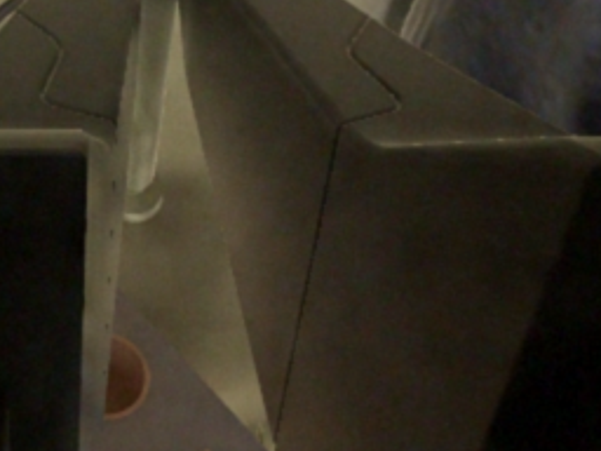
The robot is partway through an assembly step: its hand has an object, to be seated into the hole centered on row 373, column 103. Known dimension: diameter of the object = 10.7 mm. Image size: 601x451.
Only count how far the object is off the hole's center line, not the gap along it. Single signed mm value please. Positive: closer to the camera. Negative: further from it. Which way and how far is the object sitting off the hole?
-13
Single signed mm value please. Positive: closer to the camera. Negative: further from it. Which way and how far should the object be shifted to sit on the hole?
13
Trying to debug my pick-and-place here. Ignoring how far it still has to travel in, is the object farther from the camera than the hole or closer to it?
Farther
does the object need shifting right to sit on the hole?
no
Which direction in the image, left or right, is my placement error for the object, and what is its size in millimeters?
Right, 1 mm
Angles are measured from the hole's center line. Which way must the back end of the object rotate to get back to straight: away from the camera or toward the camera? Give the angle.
Away from the camera, 15.6°
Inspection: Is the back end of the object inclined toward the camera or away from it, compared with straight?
The back end is inclined 15.6° toward the camera.
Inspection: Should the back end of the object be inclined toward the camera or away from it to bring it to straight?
The back end should be inclined 15.6° away from the camera.
